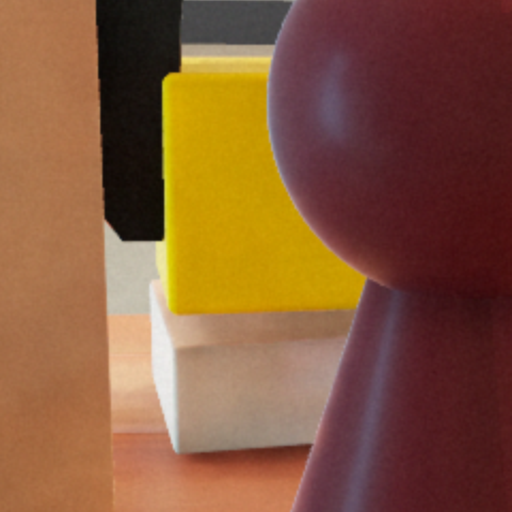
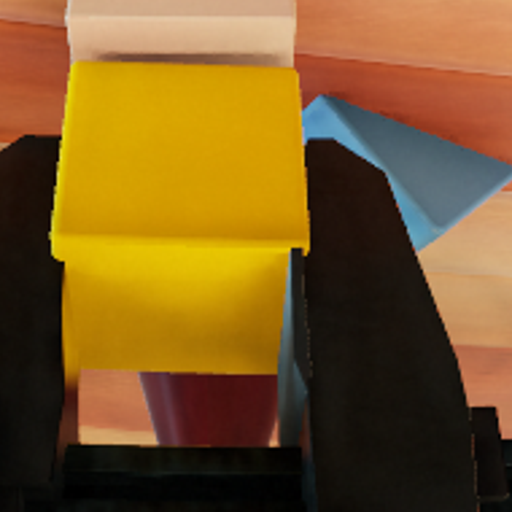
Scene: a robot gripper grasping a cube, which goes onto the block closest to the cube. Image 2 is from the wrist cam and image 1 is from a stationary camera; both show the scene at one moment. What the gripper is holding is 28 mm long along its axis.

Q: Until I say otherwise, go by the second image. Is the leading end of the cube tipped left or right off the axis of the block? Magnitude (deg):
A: 0.4 degrees left
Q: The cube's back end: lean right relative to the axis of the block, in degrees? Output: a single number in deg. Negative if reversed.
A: 0.4
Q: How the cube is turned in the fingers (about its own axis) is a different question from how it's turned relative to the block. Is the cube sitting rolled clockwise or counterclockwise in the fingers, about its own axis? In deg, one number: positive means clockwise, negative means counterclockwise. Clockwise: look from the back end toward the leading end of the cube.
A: 1.5
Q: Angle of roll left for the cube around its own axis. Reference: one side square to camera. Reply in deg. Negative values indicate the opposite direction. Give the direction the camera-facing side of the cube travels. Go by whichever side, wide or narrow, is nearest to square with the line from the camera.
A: -0.3
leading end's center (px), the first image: (275, 289)
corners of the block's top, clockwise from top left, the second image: (63, 17), (297, 19), (287, 154), (83, 152)
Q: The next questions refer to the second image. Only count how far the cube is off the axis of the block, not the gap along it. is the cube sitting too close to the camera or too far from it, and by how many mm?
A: too far from the camera, 4.9 mm
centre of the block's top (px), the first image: (269, 304)
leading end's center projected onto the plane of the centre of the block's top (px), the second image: (183, 113)
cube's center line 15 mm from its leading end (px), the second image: (180, 225)
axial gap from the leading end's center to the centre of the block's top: 3.6 mm
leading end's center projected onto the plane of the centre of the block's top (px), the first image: (275, 316)
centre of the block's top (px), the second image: (182, 90)
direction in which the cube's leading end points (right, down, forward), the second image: [0.00, -0.66, 0.75]
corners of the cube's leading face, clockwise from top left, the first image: (156, 271), (366, 265), (406, 309), (168, 317)
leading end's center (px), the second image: (182, 135)
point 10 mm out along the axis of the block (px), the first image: (269, 230)
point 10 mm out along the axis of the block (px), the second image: (180, 153)
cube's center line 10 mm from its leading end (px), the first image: (274, 211)
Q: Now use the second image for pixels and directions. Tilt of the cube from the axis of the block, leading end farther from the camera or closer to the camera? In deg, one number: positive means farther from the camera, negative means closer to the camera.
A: 5.5
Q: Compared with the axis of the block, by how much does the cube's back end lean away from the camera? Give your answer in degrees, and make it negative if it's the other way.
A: -5.5
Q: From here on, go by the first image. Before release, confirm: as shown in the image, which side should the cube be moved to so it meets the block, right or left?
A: Left
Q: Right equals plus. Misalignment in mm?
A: 0.7 mm
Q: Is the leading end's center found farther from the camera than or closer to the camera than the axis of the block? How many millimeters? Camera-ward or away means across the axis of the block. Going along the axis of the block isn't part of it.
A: 4.9 mm closer
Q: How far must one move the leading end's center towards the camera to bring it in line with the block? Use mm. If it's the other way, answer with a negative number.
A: -4.9
